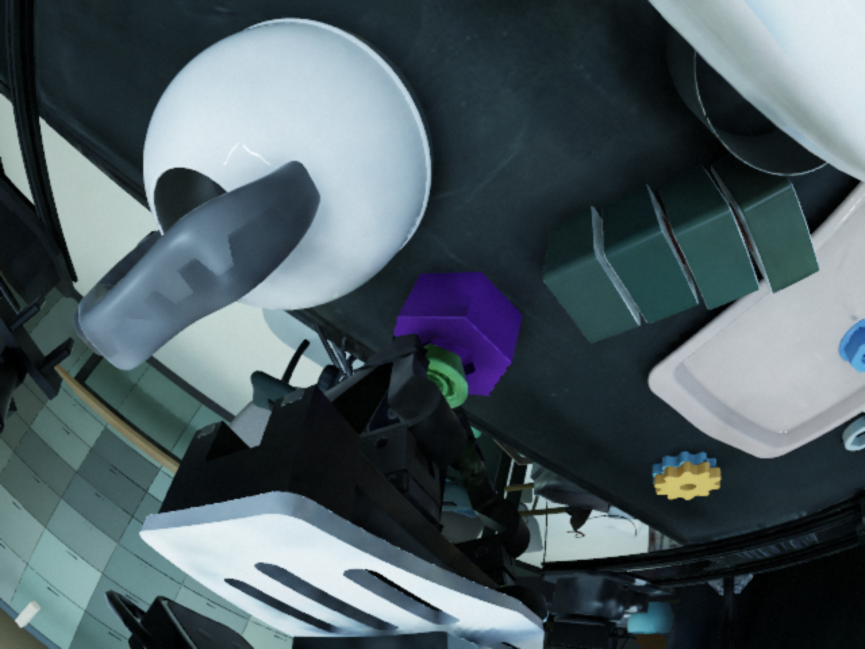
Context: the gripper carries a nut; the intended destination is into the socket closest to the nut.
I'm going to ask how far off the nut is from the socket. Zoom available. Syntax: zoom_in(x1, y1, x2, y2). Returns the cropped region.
zoom_in(380, 290, 520, 430)
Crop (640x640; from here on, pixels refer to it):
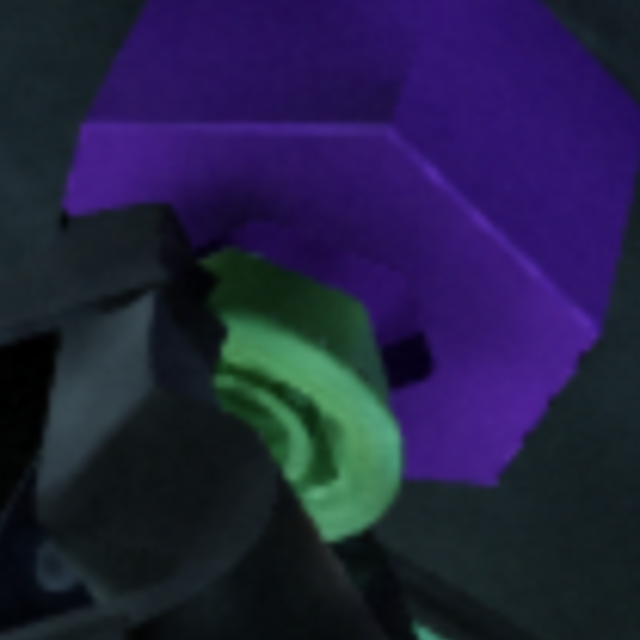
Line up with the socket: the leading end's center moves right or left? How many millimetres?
2 mm right
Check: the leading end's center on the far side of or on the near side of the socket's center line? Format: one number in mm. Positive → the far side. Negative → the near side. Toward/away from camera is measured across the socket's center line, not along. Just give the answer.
-3
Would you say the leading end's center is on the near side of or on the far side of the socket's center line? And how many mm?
3 mm to the near side
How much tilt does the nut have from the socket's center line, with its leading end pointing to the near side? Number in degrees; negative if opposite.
-5
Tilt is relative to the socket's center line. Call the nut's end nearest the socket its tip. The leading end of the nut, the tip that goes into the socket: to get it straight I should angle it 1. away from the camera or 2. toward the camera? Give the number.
2
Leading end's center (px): (266, 344)
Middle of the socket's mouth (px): (301, 320)
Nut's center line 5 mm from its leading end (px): (252, 379)
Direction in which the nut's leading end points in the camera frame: [0.30, -0.63, 0.71]
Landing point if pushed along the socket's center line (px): (284, 297)
